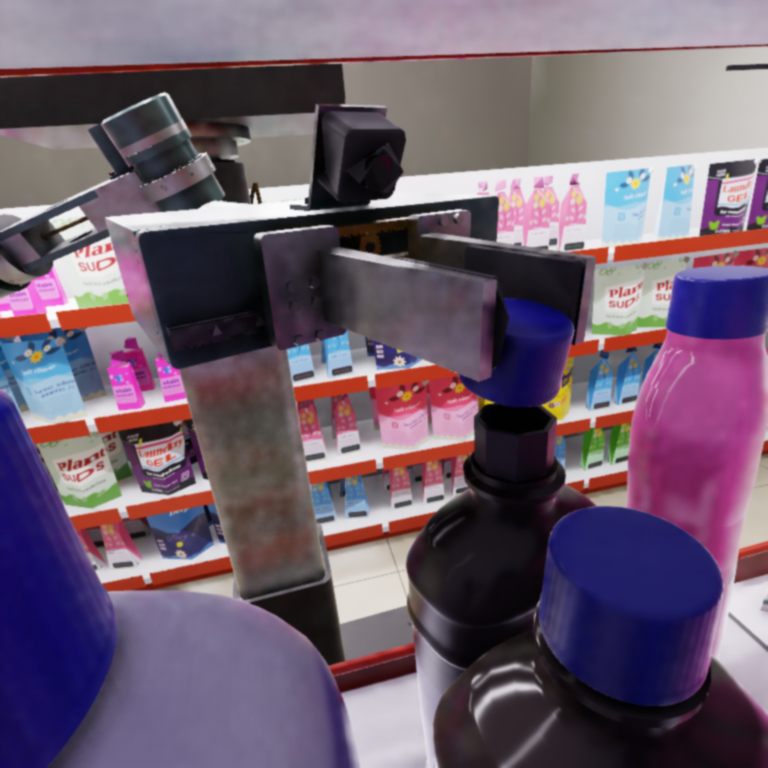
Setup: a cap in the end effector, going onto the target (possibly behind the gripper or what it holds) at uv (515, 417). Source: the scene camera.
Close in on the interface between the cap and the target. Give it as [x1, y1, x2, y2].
[410, 320, 600, 510]
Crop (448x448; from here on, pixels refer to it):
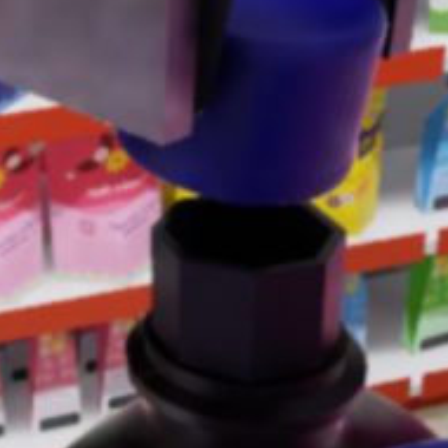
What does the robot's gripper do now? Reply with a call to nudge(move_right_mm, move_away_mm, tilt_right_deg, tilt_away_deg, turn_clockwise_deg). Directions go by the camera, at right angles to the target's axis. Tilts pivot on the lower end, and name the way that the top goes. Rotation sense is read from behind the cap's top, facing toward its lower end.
nudge(2.5, -1.7, -10, 8, 0)
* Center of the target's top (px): (248, 229)
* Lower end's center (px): (229, 136)
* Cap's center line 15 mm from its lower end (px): (256, 25)
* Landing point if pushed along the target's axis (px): (227, 222)
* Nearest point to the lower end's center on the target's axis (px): (251, 142)
